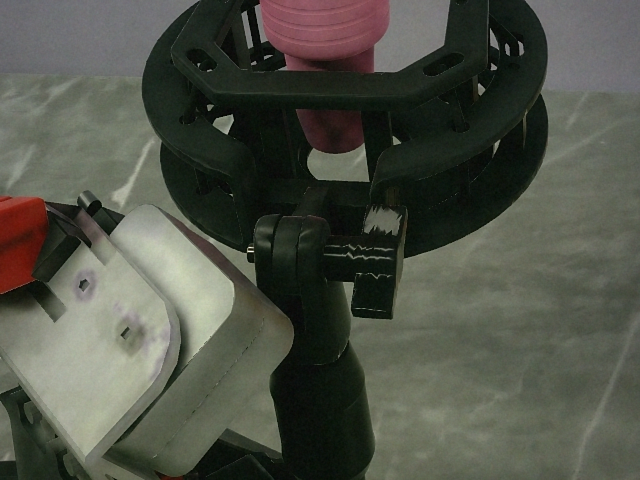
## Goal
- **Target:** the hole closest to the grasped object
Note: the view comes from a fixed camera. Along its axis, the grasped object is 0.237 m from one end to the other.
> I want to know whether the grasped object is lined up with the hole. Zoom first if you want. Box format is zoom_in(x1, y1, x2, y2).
zoom_in(240, 0, 550, 310)
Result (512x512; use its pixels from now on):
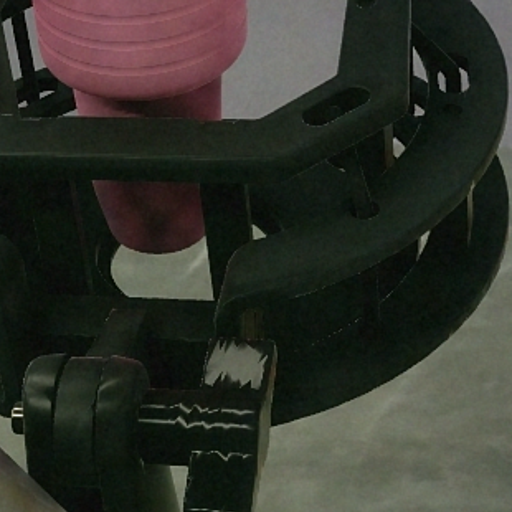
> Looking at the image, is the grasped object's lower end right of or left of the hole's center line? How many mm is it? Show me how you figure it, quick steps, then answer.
Lower end at (161, 227), hole at (187, 242)
Gap along the axis ≈ 8.6 mm
Pushed straight in, it lands at (166, 267)
Its miss has a component of 24.2 px left
Scale that way ≈ 6.0 px/mm
Offset = 24.2 / 6.0 = 4.0 mm
Answer: 4.0 mm left
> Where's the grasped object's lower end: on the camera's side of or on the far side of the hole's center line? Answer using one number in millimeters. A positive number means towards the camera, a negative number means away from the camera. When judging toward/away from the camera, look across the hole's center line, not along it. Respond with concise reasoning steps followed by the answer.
Lower end at (161, 227), hole at (187, 242)
Gap along the axis ≈ 8.6 mm
Pushed straight in, it lands at (166, 267)
Its miss has a component of 22.9 px towards the camera
Scale that way ≈ 3.75 px/mm
Offset = 22.9 / 3.75 = 6.1 mm
Answer: 6.1
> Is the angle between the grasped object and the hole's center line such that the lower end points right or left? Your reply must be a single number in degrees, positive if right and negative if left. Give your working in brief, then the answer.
Lower end at (161, 227)
30 mm back along its center line: (146, 72)
If it were straight, that would be at (142, 74)
The difference has a component of 4.6 px right
At about 6.5 px/mm, that's 4.6 / 6.5 = 0.7 mm
Its rear end leans asin(0.7 / 30) = 1° that way, so its lower end points left
Answer: -1
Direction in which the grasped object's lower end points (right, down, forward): [0.08, 0.74, 0.66]
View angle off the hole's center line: 52°
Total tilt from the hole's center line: 1°
